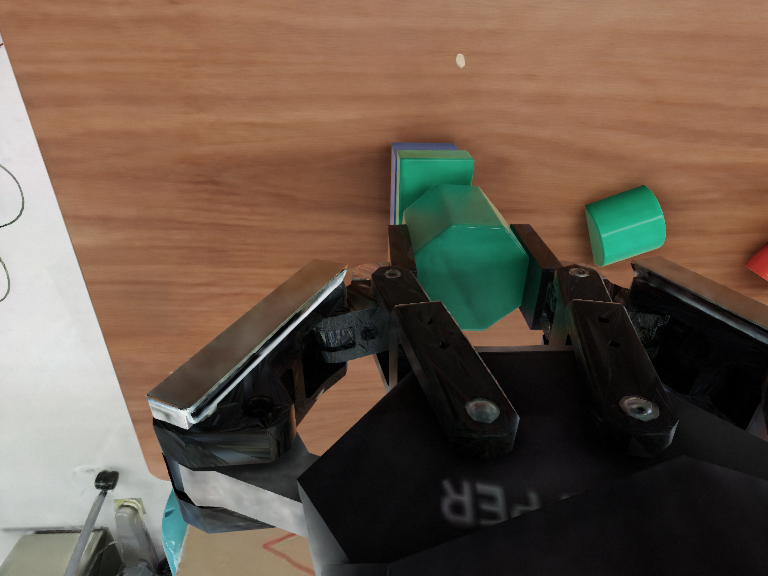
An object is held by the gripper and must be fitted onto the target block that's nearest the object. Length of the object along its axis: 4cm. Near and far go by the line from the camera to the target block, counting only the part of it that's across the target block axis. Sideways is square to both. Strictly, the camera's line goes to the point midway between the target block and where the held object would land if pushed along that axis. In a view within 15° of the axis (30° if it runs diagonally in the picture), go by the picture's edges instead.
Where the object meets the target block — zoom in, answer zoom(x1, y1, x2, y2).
zoom(320, 70, 620, 370)
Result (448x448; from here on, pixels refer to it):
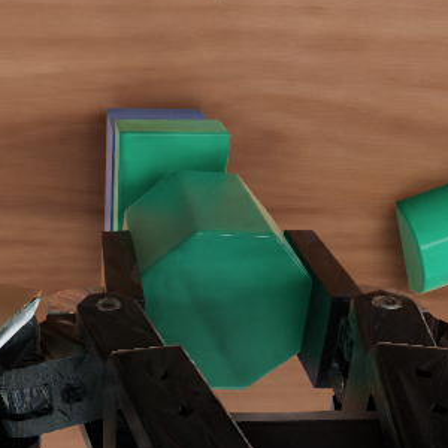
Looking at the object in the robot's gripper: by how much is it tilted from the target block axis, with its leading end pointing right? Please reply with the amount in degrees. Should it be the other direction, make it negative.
1
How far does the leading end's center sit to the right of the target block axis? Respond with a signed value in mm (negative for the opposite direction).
6.8
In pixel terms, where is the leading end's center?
x=194, y=241
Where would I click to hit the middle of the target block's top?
x=167, y=244
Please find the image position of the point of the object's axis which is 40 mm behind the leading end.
x=222, y=316
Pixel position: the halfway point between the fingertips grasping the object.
x=202, y=265
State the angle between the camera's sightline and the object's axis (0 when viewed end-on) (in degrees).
25 deg
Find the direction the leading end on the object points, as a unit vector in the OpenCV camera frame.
[-0.02, -0.50, 0.87]
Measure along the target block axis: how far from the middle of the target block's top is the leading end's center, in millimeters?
5.4 mm
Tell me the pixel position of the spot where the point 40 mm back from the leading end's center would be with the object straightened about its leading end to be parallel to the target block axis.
x=224, y=315
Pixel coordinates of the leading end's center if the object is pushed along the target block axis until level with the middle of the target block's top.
x=191, y=234
